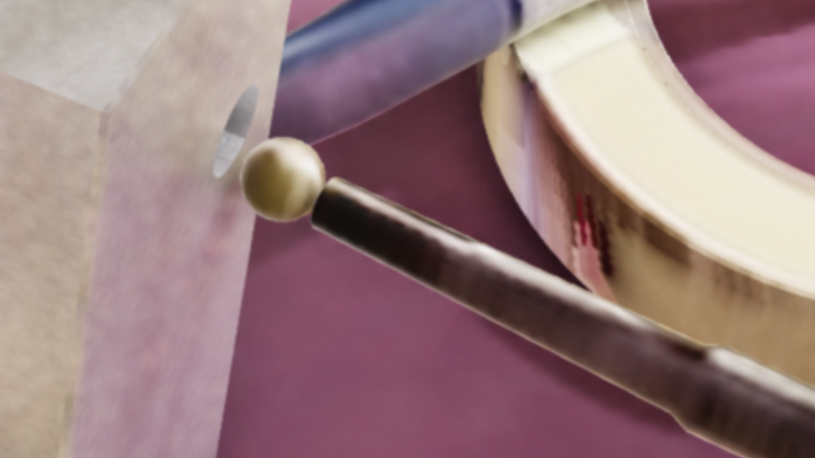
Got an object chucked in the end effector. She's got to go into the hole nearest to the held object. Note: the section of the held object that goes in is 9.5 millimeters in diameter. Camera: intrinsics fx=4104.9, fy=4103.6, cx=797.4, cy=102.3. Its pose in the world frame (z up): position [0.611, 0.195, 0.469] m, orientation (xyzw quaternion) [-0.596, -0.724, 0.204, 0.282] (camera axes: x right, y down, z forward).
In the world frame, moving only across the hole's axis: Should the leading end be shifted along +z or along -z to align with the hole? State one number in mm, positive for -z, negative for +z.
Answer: -9.5
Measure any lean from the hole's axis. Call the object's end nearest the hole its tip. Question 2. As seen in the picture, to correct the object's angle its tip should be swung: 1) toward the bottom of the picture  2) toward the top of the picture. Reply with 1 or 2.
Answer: 1
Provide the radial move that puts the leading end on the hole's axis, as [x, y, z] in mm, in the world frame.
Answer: [3.5, -0.8, 9.5]
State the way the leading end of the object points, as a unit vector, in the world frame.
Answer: [-0.28, -0.96, 0.02]
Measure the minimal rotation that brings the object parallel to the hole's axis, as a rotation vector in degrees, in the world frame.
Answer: [1, 0, 3]
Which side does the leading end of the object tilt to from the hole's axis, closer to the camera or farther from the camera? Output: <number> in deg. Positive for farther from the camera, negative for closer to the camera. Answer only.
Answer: 1
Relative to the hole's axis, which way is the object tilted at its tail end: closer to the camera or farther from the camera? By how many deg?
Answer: 1 degree closer
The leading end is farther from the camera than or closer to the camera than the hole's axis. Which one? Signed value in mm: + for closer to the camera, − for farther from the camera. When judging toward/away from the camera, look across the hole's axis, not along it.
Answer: -9.7
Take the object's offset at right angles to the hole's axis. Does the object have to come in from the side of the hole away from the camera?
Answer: Yes
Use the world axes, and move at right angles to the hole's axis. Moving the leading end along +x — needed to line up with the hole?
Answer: Yes
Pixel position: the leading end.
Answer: (245, 161)
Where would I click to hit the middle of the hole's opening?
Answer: (236, 130)
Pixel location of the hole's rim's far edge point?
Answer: (246, 134)
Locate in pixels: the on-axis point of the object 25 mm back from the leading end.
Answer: (442, 256)
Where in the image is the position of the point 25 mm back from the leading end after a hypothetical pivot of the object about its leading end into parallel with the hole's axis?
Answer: (448, 244)
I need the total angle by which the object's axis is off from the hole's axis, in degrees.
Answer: 4
